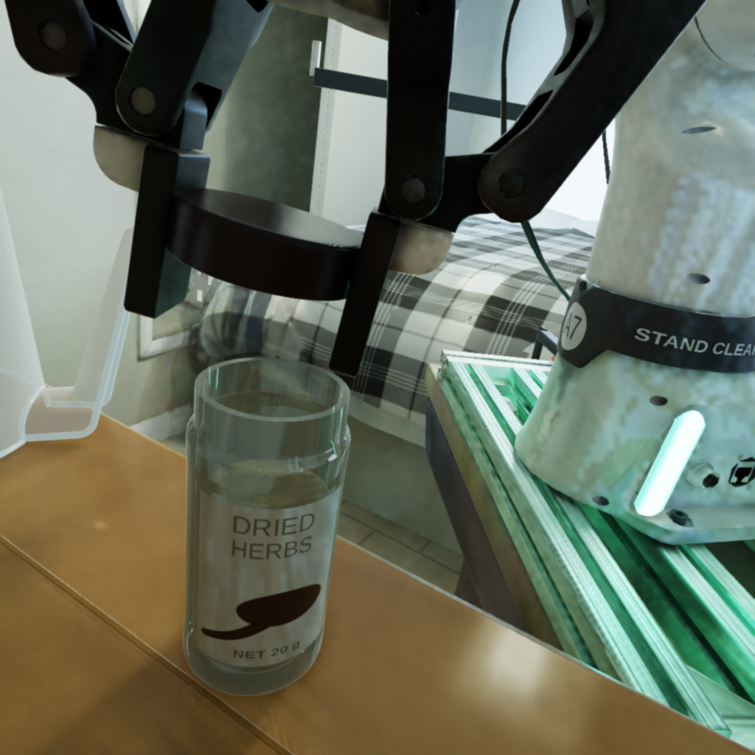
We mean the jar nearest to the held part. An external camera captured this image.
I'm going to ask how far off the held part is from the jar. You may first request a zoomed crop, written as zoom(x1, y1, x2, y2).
zoom(90, 190, 420, 520)
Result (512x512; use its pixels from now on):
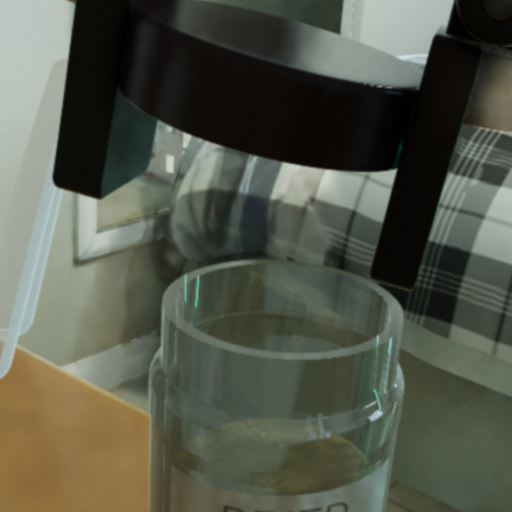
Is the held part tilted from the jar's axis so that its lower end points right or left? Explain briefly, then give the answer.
Lower end at (272, 118)
10 mm back along its center line: (286, 53)
If it were straight, that would be at (277, 51)
The difference has a component of 9.5 px right
At about 6.93 px/mm, that's 9.5 / 6.93 = 1.4 mm
Its back end leans asin(1.4 / 10) = 8° that way, so its lower end points left
Answer: left
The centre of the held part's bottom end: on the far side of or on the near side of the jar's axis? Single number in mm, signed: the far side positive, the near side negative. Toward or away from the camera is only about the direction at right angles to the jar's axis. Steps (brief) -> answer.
Lower end at (272, 118), jar at (286, 303)
Gap along the axis ≈ 29.2 mm
Pushed straight on, it lands at (259, 294)
Its miss has a component of 7.3 px to the far side
Scale that way ≈ 2.5 px/mm
Offset = 7.3 / 2.5 = 2.9 mm
Answer: +2.9
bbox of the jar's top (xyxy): [161, 259, 403, 360]
